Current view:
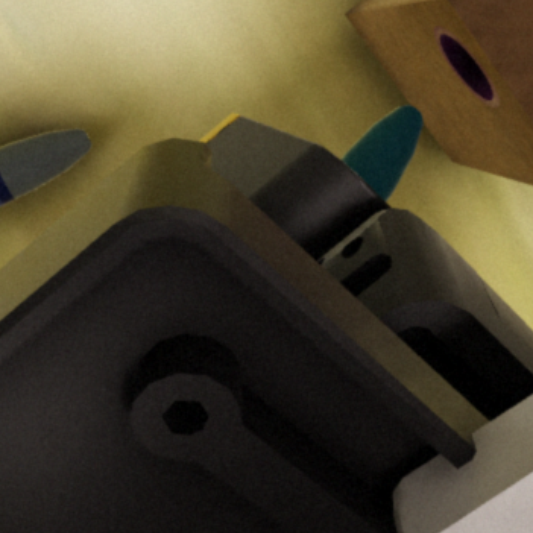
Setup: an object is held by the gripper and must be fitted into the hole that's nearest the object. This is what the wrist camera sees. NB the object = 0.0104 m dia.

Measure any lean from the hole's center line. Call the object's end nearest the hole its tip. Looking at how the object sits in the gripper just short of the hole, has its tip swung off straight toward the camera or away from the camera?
Its tip has swung 13° away from the camera.
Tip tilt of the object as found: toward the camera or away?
As found, the tip is tilted 13° away from the camera.
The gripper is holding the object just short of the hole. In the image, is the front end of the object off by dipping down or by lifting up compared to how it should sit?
up
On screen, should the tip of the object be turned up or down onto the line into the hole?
down
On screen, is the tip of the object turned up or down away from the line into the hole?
up
